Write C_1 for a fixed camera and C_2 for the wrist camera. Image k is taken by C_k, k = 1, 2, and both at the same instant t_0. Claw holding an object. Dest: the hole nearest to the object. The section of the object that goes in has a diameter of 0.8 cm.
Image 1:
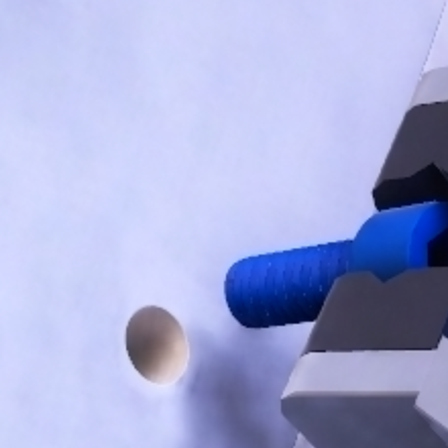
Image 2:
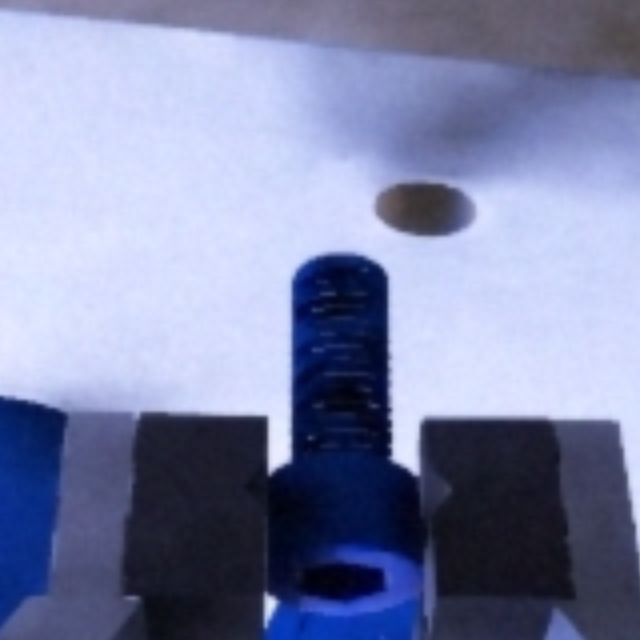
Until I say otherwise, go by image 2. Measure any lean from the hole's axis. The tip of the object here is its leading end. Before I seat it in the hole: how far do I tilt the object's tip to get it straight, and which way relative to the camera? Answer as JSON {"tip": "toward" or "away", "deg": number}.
{"tip": "toward", "deg": 7}

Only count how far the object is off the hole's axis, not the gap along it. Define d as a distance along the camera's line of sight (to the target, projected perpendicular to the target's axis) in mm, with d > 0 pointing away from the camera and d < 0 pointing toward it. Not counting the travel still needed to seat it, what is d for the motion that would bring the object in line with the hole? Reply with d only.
3

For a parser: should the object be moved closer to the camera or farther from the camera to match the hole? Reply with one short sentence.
It should be moved farther from the camera.

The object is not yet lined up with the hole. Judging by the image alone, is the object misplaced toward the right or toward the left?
Toward the left

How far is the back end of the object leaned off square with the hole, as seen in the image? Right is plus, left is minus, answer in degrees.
6°

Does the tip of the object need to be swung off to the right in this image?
Yes.
